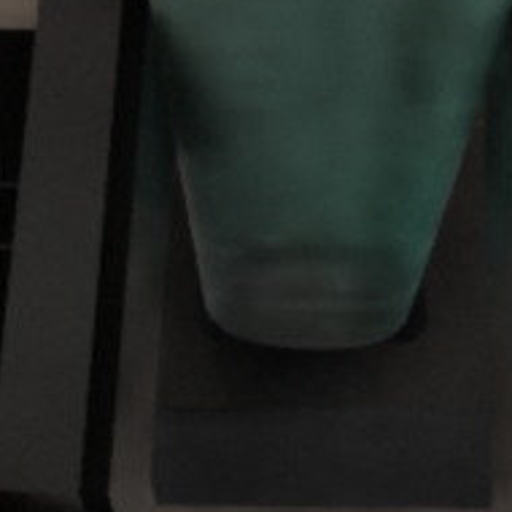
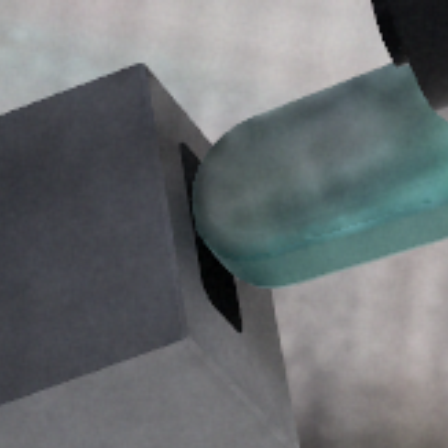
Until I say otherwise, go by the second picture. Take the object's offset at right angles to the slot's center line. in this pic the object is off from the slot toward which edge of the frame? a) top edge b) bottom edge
a

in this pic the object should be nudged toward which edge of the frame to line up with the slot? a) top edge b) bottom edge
b

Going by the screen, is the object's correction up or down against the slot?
The correction is down on the screen.

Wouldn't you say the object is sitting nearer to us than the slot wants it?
Yes

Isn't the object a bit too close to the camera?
Yes

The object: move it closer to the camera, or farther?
Farther
